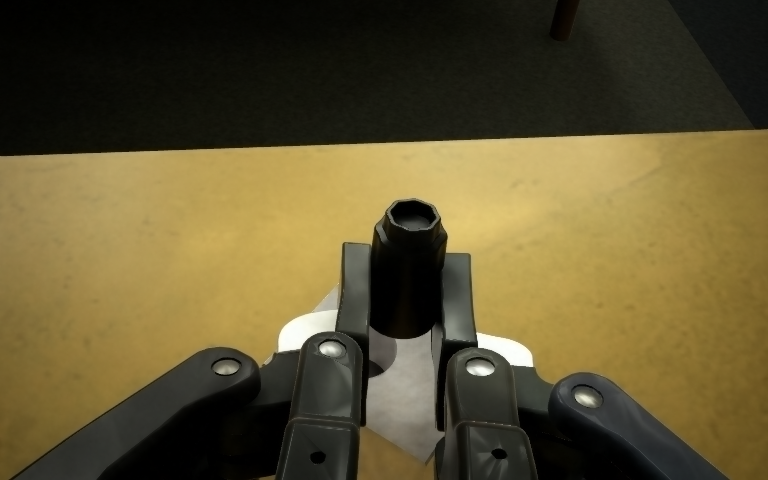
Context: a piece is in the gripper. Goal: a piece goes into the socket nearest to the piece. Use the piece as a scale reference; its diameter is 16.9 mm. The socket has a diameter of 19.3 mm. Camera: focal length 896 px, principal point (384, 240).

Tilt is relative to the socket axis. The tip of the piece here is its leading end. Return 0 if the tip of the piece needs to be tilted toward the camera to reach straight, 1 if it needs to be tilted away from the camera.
1

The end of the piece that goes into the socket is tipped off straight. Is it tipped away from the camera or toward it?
toward

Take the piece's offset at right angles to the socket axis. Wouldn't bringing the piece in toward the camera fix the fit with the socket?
No

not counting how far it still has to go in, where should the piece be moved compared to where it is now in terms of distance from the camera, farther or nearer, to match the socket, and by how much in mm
farther, 4.3 mm

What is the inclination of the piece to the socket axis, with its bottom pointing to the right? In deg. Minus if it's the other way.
1

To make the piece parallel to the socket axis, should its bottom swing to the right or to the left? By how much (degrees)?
1° left
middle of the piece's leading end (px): (400, 313)
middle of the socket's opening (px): (358, 346)
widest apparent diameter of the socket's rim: 77 px
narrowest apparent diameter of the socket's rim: 62 px
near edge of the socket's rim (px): (353, 378)
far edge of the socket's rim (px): (363, 316)
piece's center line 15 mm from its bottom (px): (406, 264)
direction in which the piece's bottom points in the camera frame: [-0.08, 0.76, 0.65]
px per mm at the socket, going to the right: 4.0
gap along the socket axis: 2.09 cm
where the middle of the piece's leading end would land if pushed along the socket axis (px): (391, 365)
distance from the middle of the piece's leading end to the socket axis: 0.96 cm
